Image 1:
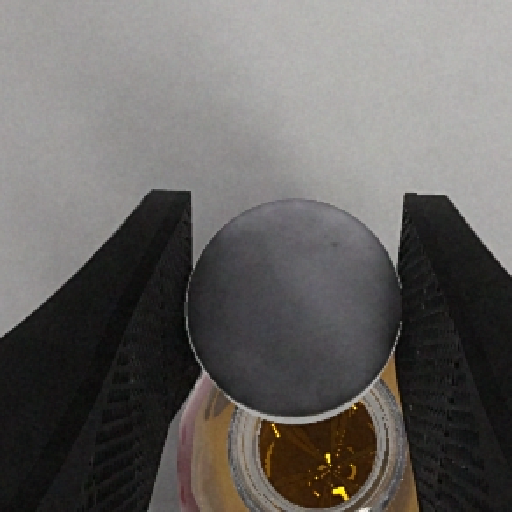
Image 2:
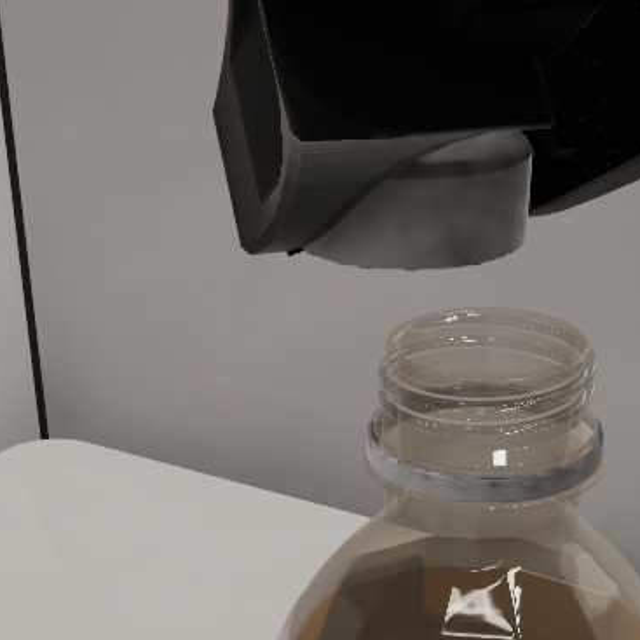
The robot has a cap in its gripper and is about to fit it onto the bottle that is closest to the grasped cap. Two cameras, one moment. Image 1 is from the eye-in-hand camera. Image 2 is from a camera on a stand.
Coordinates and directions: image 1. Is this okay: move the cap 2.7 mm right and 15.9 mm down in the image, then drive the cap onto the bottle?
Yes. It's already straight, so go ahead.
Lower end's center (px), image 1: (296, 317)
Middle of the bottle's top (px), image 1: (315, 434)
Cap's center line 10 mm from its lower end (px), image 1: (294, 303)
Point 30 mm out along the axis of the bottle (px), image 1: (307, 419)
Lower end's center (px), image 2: (407, 235)
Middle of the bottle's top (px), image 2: (485, 339)
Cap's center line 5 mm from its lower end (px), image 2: (408, 197)
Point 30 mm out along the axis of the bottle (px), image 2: (493, 93)
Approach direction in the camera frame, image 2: [0.05, 0.89, 0.46]
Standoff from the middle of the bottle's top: 9.4 mm
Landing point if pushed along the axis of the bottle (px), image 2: (407, 304)
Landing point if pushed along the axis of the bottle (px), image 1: (298, 327)
